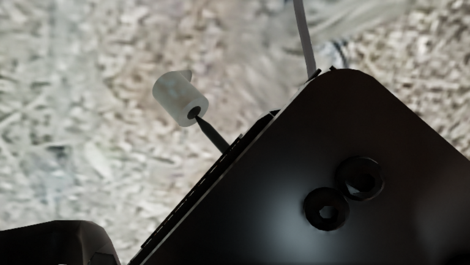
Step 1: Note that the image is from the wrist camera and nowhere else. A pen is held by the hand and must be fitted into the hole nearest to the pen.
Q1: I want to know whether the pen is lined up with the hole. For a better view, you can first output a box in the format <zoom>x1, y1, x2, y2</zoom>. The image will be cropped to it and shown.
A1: <zoom>150, 60, 250, 160</zoom>
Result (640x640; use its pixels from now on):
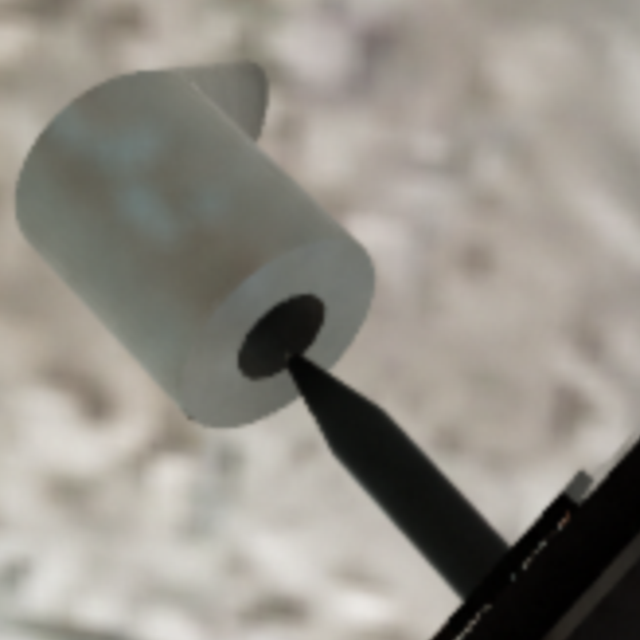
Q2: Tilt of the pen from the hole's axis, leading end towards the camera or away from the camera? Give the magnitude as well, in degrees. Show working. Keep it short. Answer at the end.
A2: Leading end at x=285, y=352
30 mm back along its center line: x=451, y=535
If it were straight, that would be at x=462, y=533
The difference has a component of 5.3 px towards the camera
At about 3.29 px/mm, that's 5.3 / 3.29 = 1.6 mm
Its back end leans asin(1.6 / 30) = 3° that way, so its leading end points away from the camera
=> Away, 3 degrees
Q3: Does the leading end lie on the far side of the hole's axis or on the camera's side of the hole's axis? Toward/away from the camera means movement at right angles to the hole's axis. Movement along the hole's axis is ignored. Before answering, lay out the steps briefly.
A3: Leading end at x=285, y=352, hole at x=282, y=337
Gap along the axis ≈ 2.4 mm
Pushed straight in, it lands at x=272, y=338
Its miss has a component of 6.1 px towards the camera
Scale that way ≈ 4.61 px/mm
Offset = 6.1 / 4.61 = 1.3 mm
=> Camera's side
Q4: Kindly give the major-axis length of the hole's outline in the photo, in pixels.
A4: 110 px
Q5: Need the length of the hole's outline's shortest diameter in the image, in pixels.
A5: 56 px
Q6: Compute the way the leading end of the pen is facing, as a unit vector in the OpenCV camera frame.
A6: [-0.64, -0.66, 0.39]
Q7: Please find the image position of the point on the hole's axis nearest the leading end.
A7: x=295, y=350
